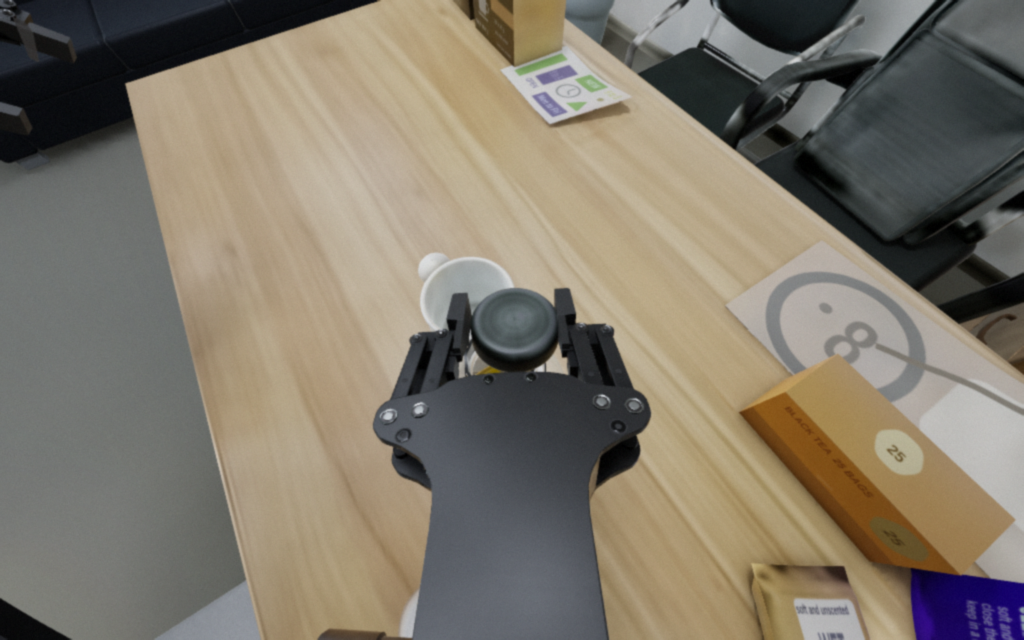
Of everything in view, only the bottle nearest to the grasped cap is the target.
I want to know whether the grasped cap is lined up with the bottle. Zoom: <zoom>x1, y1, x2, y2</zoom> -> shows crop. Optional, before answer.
<zoom>430, 260, 600, 430</zoom>
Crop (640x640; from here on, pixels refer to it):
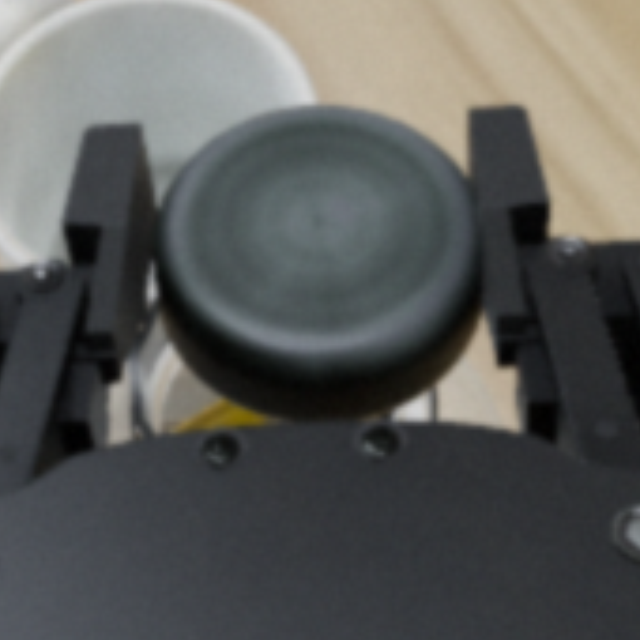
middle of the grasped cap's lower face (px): (320, 281)
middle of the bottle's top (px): (266, 368)
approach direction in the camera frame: [0.02, 0.44, 0.90]
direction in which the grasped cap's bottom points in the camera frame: [0.02, 0.59, 0.81]
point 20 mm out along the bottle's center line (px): (257, 307)
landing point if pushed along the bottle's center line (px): (321, 299)

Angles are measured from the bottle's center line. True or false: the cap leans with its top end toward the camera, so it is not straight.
False

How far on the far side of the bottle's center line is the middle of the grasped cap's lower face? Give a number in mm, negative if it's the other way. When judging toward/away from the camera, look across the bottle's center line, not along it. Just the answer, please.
8.8

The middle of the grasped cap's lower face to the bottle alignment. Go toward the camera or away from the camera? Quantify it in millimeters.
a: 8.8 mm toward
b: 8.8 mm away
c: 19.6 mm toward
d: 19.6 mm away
a
